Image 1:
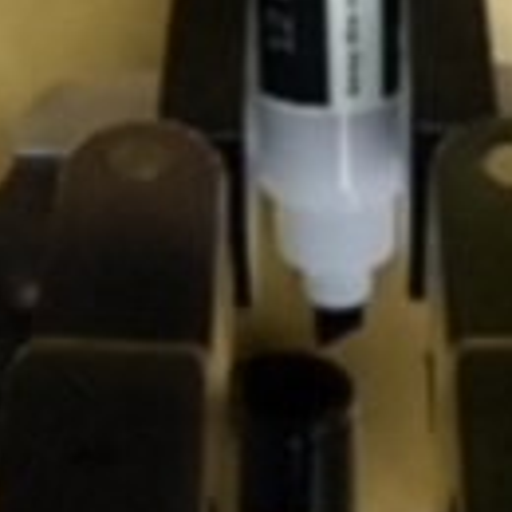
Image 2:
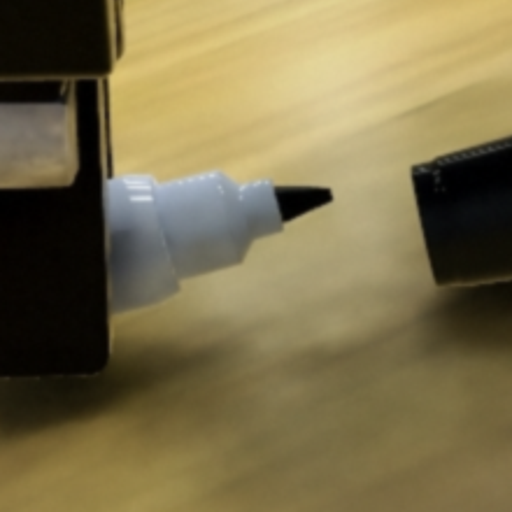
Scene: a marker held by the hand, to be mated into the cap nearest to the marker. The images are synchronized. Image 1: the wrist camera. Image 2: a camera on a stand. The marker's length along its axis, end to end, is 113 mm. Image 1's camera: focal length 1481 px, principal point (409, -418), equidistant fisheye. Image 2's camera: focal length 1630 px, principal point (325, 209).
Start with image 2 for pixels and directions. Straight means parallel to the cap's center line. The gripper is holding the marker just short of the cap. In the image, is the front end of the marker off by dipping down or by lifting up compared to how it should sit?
up
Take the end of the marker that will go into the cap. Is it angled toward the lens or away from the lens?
Away from the lens
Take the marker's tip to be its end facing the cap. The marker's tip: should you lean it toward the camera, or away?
toward
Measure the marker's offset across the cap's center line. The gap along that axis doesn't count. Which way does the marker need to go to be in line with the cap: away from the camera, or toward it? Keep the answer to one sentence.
It needs to go toward the camera.
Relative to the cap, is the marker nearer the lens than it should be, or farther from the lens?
Farther
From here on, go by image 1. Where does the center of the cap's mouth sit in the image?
(289, 385)
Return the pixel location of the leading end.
(331, 343)
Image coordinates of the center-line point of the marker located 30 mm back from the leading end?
(323, 99)
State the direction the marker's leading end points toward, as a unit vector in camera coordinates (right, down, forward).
[0.01, 1.00, 0.09]
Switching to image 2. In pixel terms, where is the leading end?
(331, 192)
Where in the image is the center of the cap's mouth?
(423, 227)
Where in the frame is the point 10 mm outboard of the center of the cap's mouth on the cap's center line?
(342, 244)
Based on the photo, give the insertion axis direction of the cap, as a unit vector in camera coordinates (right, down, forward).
[0.97, -0.21, -0.08]
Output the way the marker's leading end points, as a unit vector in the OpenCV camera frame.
[0.97, -0.25, -0.01]
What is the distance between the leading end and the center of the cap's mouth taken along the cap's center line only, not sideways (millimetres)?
10.1 mm
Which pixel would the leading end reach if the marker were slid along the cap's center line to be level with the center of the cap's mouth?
(412, 174)
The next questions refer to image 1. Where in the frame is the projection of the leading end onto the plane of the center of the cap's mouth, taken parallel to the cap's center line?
(326, 414)
